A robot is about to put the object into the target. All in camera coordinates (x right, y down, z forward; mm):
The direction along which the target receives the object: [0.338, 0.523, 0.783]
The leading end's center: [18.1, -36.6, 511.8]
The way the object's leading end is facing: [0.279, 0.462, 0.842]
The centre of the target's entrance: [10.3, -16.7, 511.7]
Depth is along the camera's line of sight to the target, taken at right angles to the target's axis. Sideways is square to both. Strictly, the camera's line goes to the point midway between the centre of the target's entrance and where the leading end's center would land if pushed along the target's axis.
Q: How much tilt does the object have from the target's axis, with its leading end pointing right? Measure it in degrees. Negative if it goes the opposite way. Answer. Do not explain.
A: -1

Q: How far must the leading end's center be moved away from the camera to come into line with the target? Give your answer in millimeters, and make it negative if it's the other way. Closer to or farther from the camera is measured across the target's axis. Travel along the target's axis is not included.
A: -11

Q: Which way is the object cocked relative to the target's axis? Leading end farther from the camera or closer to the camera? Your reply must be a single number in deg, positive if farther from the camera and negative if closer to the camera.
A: 6

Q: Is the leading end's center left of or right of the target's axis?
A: right
